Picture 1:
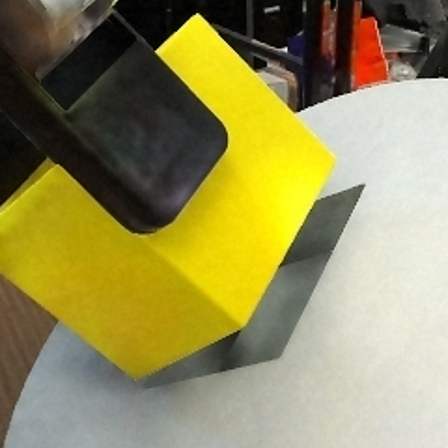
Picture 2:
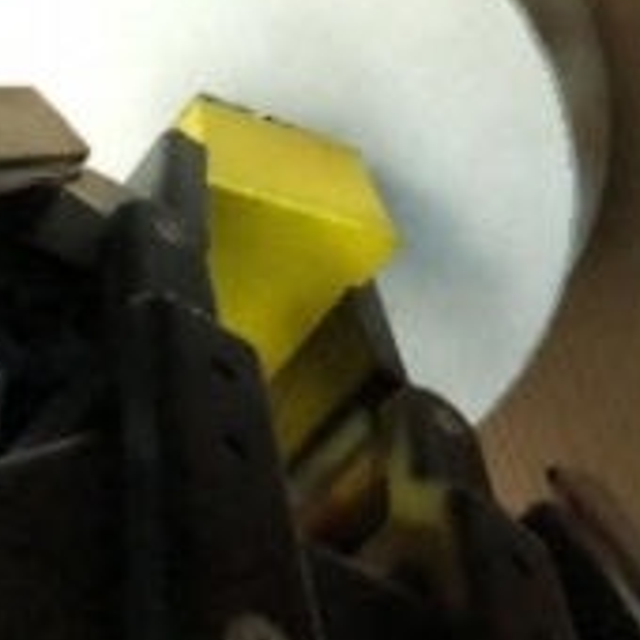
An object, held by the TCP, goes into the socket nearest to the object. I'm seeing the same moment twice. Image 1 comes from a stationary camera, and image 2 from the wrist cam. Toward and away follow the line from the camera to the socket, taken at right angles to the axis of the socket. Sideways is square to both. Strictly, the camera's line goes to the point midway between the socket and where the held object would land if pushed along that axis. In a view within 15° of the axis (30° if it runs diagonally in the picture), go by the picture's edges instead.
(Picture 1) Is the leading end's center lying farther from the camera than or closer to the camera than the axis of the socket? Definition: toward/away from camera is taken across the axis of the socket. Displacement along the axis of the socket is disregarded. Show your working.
Picture 1: leading end at x=240, y=266, socket at x=258, y=281
Picture 2: leading end at x=205, y=208, socket at x=209, y=208
Let g be the gap along the axis, d the offset away from picture 1's camera, and s the offset to the right in picture 1
s ≈ -0.7 mm
In picture 1 it looks 4.2 mm out along the axis: 0.83 g + 0.56 d = 4.2
In picture 2 it looks -0.6 mm across the axis (right is positive): 0.71 d - 0.71 s = -0.6
Solving: g = 6.1 mm, d = -1.5 mm
=> Closer
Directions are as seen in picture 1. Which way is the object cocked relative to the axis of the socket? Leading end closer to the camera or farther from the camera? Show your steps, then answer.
Leading end at x=240, y=266
10 mm back along its center line: x=202, y=230
If it were straight, that would be at x=209, y=229
The difference has a component of 4.5 px farther from the camera
At about 2.58 px/mm, that's 4.5 / 2.58 = 1.7 mm
Its back end leans asin(1.7 / 10) = 10° that way, so its leading end points closer to the camera
=> Closer
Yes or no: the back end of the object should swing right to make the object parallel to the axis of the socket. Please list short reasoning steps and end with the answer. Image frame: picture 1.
Leading end at x=240, y=266
10 mm back along its center line: x=202, y=230
If it were straight, that would be at x=209, y=229
The difference has a component of 6.3 px left
At about 5.64 px/mm, that's 6.3 / 5.64 = 1.1 mm
Its back end leans asin(1.1 / 10) = 6° that way, so its leading end points right
=> Yes
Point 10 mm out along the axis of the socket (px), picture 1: x=229, y=246
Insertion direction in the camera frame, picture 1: [0.53, 0.72, 0.44]
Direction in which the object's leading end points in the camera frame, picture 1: [0.67, 0.68, 0.29]
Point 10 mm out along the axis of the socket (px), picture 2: x=201, y=224
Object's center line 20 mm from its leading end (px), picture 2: x=208, y=258
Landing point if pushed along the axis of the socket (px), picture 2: x=210, y=199
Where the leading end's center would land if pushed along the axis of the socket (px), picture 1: x=258, y=287
